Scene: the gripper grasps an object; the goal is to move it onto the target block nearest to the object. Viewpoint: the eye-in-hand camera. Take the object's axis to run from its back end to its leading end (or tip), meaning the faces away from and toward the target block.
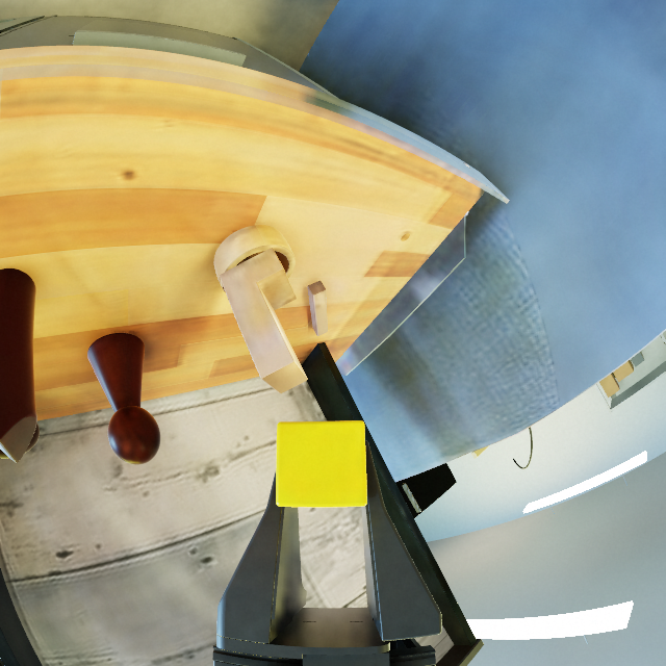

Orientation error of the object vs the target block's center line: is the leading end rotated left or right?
right

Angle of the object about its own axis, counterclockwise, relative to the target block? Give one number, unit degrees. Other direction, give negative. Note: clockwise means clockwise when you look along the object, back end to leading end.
-5

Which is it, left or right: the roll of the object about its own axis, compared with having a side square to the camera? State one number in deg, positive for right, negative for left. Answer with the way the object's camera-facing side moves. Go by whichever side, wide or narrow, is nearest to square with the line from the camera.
-4

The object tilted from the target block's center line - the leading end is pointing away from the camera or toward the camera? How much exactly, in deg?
away, 1°
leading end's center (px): [325, 433]
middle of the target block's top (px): [287, 379]
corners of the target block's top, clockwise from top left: [260, 379], [295, 361], [309, 379], [281, 394]
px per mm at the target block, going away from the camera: 0.8
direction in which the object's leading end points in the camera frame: [-0.02, -0.90, 0.43]
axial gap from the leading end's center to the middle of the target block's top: 28.4 mm
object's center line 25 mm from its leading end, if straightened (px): [354, 486]
